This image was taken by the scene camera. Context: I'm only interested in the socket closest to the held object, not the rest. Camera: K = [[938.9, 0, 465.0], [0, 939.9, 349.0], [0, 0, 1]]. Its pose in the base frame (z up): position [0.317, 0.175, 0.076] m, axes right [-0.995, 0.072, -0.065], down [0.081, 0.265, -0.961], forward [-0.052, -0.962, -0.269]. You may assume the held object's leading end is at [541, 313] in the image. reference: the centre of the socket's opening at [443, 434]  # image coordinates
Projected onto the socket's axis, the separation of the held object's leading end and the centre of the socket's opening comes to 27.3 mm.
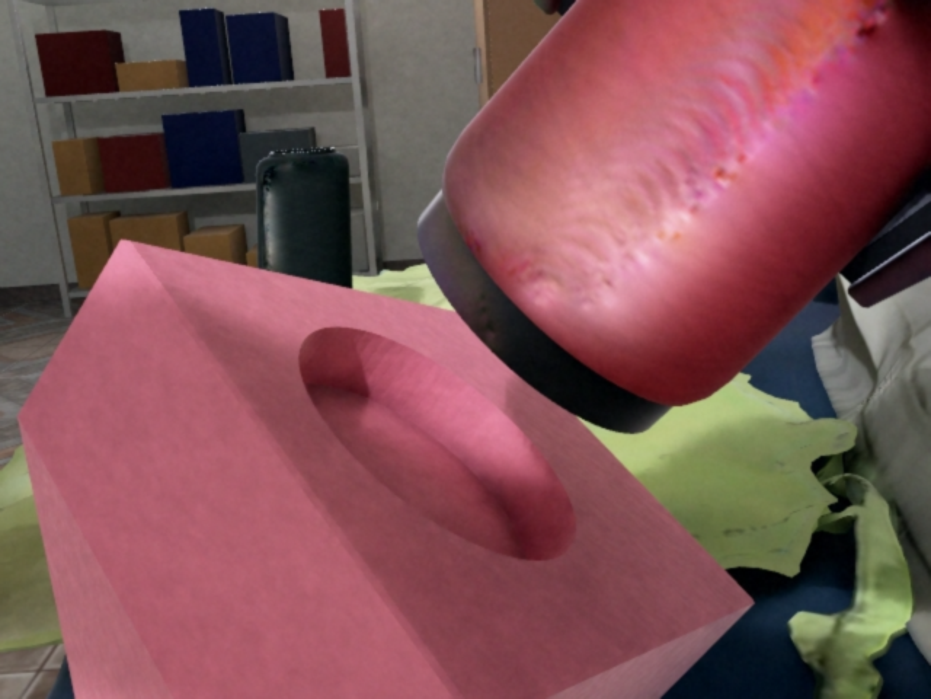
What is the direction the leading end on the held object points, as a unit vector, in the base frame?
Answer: [0.64, -0.28, -0.72]
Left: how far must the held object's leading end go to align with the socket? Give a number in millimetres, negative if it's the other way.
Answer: 1
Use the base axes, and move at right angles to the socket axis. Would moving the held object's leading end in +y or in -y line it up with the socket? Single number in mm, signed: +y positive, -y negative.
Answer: 1
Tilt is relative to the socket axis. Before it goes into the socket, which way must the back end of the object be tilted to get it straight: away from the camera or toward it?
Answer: The back end must be tilted 8° away from the camera.
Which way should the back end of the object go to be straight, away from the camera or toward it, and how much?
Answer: Away from the camera, 8 degrees.
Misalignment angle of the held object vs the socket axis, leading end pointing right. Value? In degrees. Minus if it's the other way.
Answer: -5
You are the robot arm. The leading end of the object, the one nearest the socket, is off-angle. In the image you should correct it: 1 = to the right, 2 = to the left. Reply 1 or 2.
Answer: 1
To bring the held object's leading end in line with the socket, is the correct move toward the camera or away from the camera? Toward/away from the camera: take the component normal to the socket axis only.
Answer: toward
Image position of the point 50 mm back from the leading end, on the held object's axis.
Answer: [767, 72]
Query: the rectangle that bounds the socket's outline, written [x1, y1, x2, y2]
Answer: [299, 327, 576, 560]
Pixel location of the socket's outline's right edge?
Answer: [575, 538]
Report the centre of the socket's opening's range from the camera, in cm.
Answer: 16.3 cm
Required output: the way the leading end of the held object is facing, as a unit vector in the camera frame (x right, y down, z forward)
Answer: [-0.61, 0.67, 0.43]
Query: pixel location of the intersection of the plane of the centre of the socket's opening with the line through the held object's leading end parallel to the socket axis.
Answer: [447, 433]
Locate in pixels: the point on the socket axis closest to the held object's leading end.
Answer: [538, 312]
